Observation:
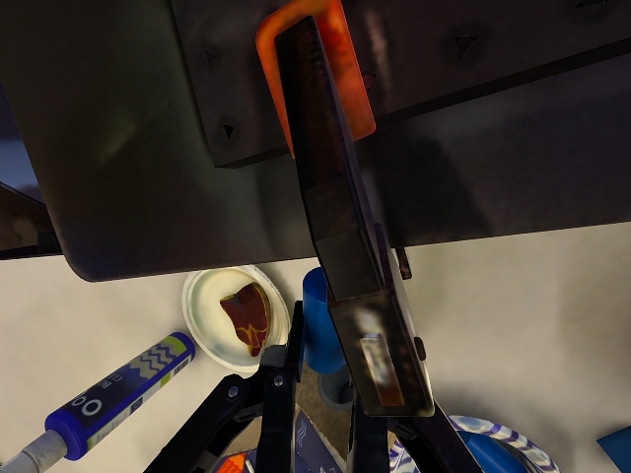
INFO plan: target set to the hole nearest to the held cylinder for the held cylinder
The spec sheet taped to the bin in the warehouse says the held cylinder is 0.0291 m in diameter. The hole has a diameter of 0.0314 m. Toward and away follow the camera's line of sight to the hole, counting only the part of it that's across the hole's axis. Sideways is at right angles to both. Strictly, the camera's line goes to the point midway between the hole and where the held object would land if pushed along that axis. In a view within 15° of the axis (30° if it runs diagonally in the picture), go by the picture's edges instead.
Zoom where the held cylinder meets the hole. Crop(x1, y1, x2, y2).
crop(260, 280, 430, 450)
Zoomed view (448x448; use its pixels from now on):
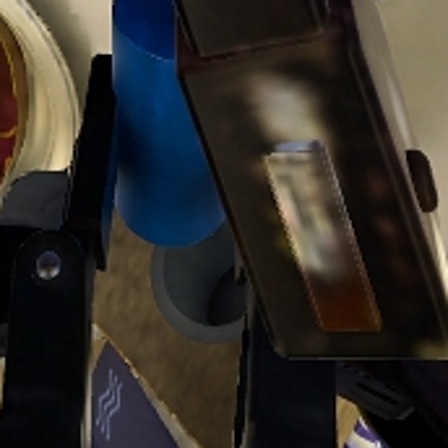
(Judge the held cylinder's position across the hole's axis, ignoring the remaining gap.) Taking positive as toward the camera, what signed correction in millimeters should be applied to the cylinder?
+1.7 mm
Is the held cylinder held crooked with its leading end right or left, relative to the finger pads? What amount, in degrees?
0°
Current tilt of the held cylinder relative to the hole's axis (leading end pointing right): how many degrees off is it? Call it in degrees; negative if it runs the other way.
-22
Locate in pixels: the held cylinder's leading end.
(171, 190)
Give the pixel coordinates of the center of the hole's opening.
(216, 259)
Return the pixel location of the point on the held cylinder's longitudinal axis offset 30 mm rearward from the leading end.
(176, 108)
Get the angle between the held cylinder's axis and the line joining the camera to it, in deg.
33°
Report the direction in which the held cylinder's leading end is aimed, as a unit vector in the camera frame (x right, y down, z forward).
[-0.02, 0.86, 0.52]
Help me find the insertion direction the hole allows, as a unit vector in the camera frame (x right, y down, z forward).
[0.39, 0.76, 0.52]
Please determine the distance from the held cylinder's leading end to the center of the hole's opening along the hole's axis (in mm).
33.2 mm
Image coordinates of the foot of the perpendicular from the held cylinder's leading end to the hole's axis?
(171, 198)
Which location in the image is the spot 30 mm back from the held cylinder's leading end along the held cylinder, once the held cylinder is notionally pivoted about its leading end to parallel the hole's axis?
(121, 121)
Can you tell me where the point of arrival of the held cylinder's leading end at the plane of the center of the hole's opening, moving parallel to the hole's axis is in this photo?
(216, 251)
